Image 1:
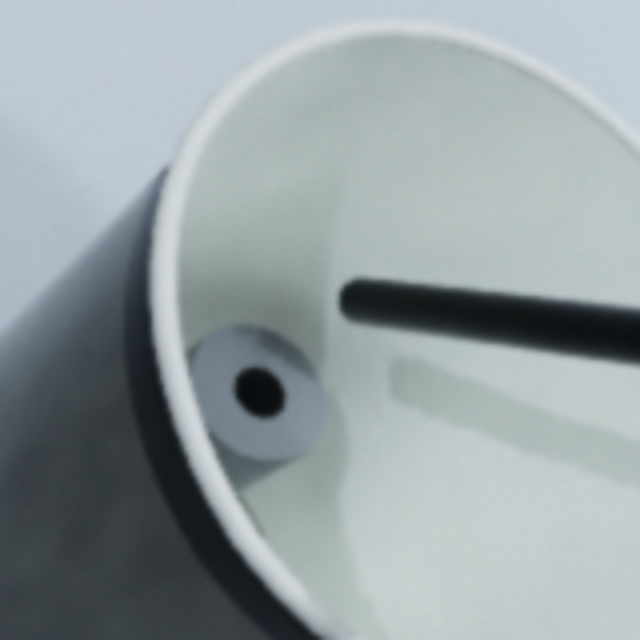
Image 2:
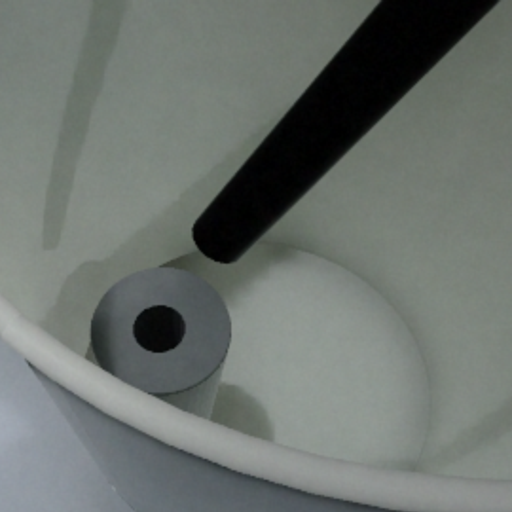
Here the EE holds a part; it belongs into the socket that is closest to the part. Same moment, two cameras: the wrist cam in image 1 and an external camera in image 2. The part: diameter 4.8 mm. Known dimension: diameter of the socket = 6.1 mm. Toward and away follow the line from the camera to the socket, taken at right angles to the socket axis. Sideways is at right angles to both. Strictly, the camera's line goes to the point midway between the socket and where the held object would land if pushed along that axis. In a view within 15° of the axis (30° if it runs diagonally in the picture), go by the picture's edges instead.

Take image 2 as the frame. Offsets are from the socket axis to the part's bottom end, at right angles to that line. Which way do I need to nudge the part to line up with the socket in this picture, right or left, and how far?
Left, 4.8 mm

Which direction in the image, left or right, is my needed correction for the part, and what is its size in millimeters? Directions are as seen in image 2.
Left, 4.8 mm

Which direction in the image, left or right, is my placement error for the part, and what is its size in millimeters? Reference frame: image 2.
Right, 4.8 mm

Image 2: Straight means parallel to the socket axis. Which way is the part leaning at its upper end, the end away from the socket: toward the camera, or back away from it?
Back away from it

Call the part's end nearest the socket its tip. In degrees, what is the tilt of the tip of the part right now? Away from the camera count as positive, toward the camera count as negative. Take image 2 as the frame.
-11°

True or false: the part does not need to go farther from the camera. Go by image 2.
False

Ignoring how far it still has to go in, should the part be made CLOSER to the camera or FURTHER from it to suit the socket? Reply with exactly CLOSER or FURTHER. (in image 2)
FURTHER

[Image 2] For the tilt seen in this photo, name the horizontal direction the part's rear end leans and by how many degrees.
Right, 25°

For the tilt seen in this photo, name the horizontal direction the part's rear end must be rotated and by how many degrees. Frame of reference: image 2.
Left, 25°
